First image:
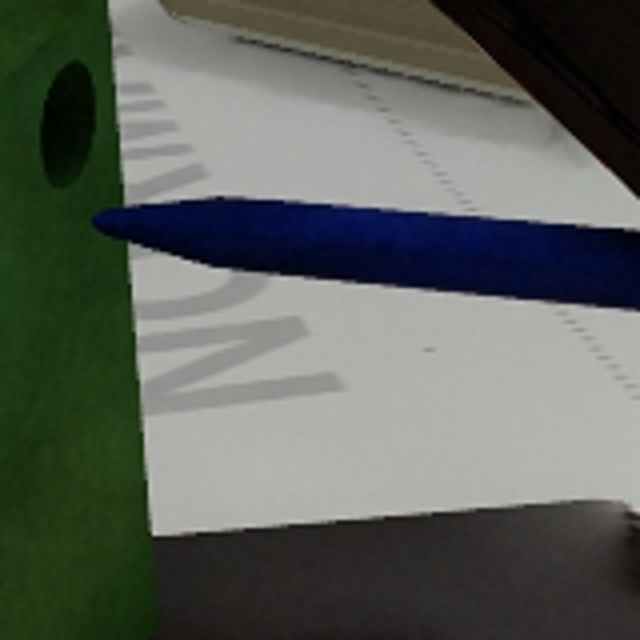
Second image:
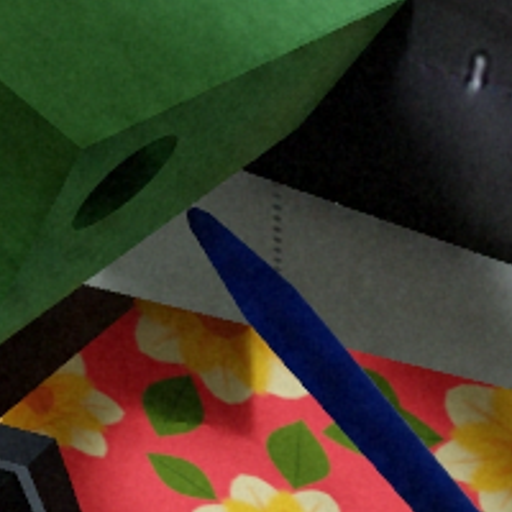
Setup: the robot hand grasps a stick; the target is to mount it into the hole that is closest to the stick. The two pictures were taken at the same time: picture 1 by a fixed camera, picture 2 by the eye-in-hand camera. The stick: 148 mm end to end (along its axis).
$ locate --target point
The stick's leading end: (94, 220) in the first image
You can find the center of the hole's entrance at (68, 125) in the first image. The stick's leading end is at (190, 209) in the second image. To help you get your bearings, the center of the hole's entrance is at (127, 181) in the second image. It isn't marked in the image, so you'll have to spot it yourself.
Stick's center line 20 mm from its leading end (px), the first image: (296, 238)
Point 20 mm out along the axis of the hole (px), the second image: (303, 331)
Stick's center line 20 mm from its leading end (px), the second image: (313, 354)
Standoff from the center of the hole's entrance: 4.0 mm
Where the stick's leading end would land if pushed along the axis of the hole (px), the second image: (157, 180)
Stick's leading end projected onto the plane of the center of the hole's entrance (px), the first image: (53, 215)

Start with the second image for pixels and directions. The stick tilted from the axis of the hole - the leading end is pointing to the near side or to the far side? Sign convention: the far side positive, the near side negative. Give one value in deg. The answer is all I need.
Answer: 0

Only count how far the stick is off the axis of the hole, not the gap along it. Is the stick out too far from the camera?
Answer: Yes

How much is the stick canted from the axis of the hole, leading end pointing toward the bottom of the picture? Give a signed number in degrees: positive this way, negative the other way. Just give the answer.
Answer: -9

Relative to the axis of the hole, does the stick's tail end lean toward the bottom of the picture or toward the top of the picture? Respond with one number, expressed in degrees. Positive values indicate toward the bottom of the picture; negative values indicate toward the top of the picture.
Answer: 9

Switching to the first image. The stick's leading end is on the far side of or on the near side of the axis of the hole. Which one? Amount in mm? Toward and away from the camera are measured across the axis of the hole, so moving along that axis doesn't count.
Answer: Near side, 0.6 mm
